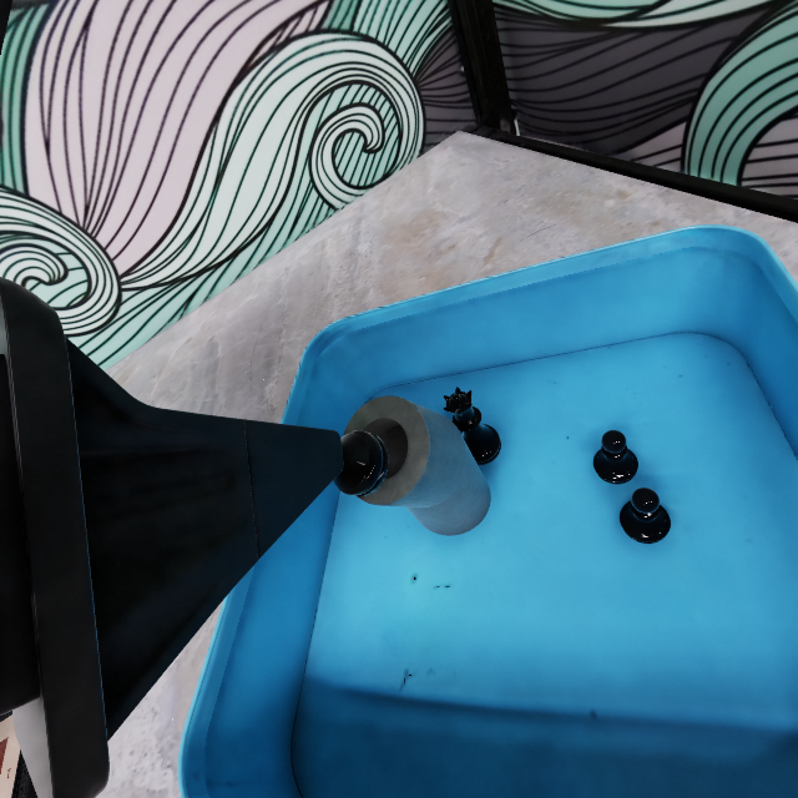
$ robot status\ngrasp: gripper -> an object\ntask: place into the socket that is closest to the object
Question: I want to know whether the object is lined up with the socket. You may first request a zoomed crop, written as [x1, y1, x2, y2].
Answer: [280, 390, 480, 590]
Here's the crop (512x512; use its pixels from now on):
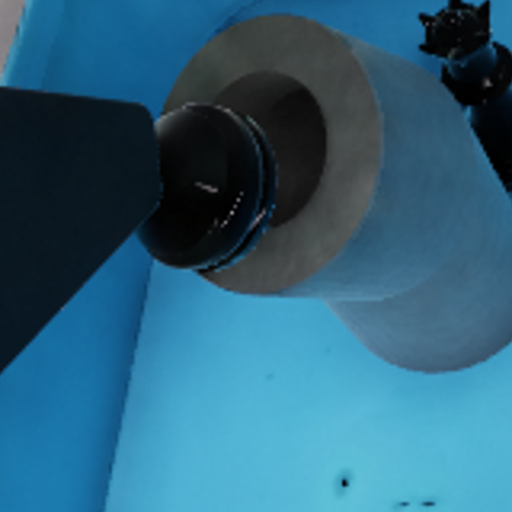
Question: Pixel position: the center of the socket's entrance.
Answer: (258, 150)
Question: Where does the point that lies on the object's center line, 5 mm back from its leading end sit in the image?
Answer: (190, 184)
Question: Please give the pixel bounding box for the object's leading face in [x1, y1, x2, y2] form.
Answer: [164, 112, 279, 272]
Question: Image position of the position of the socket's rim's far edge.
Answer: (196, 138)
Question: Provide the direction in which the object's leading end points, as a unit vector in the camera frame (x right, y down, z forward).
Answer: [0.65, 0.25, 0.72]
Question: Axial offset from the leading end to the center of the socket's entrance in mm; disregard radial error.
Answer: 10.6 mm
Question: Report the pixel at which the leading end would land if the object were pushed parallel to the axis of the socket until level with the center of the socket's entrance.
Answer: (269, 199)
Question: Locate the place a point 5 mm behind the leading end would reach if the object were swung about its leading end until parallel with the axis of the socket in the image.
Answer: (194, 186)
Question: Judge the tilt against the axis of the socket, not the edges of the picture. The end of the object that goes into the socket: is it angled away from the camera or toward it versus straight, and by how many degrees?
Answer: Toward the camera, 8.0°
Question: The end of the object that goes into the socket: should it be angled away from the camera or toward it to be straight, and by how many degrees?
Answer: Away from the camera, 8.0°
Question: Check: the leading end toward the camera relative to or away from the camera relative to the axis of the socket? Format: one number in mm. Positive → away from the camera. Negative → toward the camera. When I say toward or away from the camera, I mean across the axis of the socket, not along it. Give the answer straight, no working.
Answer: -3.4
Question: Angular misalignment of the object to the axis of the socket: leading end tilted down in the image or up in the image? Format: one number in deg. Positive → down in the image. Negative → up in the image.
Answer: 1.0
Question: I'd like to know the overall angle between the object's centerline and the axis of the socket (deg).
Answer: 8.1°
